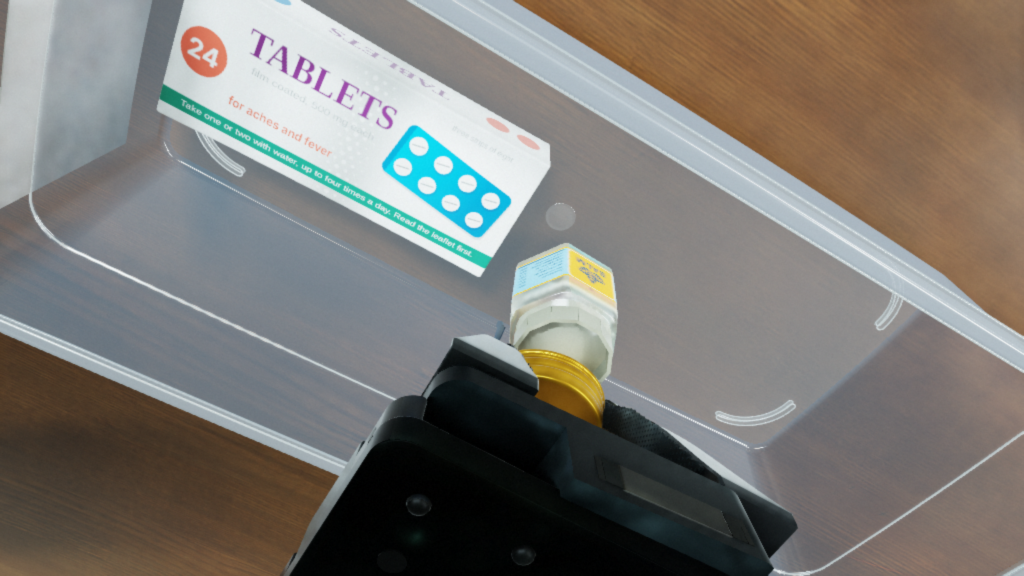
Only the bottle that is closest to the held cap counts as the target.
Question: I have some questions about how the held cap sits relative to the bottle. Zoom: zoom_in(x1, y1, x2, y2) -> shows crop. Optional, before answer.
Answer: zoom_in(410, 230, 650, 470)
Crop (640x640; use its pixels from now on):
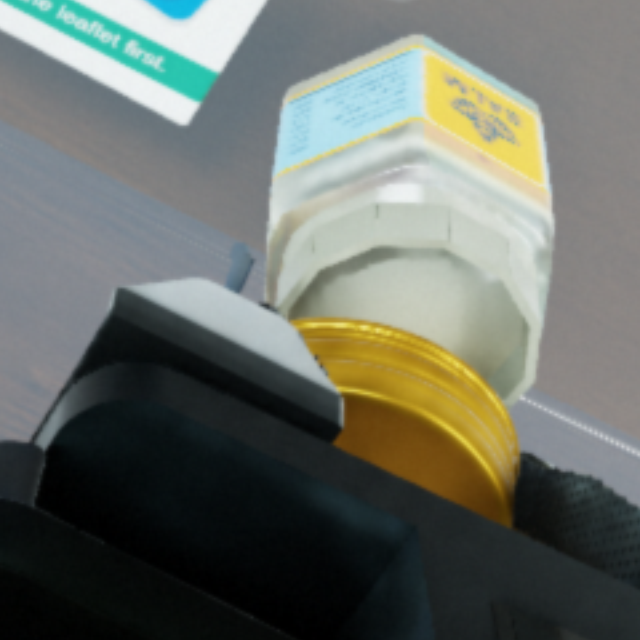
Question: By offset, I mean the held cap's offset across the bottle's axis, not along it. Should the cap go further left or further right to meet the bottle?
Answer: right
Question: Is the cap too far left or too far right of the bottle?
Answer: left
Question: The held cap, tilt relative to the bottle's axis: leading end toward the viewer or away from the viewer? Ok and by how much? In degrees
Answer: Toward, 3.9°
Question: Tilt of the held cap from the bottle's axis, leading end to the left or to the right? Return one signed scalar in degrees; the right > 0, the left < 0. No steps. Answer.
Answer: 4.8
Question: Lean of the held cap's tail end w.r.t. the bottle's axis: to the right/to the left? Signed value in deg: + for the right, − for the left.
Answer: -4.8
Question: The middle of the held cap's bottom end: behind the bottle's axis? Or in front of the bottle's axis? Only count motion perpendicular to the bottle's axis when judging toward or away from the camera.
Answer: In front
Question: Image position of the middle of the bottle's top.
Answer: (405,346)
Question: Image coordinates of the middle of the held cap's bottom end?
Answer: (346,445)
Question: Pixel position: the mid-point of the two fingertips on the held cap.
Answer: (351,403)
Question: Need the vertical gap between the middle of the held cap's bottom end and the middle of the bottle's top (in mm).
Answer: 21 mm
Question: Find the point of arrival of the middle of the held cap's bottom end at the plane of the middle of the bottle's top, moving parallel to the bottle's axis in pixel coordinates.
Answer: (352,336)
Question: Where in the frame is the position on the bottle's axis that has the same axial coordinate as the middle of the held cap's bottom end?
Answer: (404,457)
